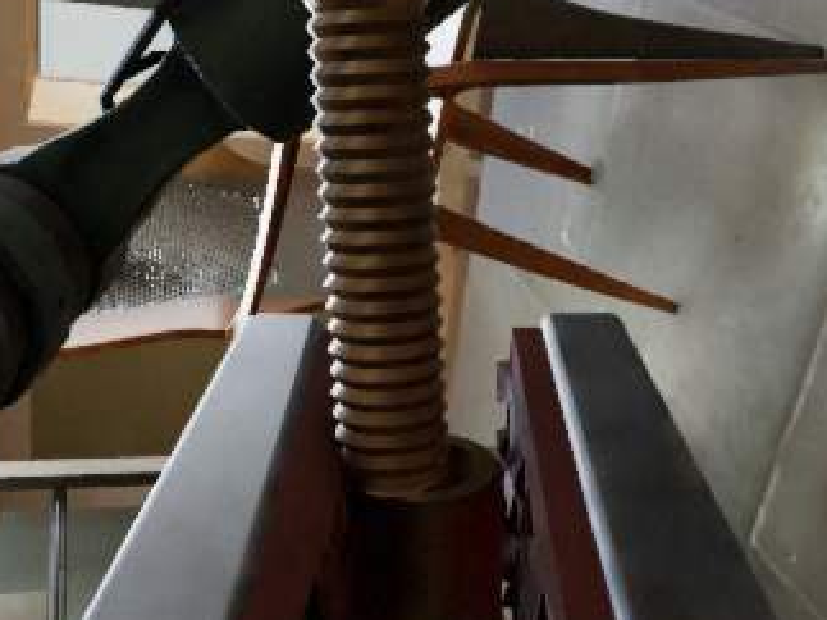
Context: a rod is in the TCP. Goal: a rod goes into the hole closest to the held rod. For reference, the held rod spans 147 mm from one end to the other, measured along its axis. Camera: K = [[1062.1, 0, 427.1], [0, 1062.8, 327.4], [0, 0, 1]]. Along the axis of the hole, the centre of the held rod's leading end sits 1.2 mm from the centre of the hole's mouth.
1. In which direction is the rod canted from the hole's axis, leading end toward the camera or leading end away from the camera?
toward

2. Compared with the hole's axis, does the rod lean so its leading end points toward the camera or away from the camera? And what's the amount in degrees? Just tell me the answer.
8° toward

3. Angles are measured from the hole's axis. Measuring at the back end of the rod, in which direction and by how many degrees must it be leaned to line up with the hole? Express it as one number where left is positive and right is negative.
-2°

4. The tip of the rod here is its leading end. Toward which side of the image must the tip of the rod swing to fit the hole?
Left

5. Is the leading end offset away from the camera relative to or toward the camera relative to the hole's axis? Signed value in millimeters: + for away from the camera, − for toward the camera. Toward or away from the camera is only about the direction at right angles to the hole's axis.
-4.4

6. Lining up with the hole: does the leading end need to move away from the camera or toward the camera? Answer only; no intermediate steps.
away

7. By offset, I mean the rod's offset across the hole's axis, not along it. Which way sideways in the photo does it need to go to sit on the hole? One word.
right

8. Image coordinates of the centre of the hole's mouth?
(423, 464)

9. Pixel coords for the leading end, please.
(394, 483)

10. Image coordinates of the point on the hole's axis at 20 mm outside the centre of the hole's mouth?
(420, 134)

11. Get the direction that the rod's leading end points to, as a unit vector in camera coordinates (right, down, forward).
[0.05, 0.97, 0.22]

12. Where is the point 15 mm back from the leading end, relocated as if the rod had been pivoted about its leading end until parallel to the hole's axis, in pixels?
(389, 224)
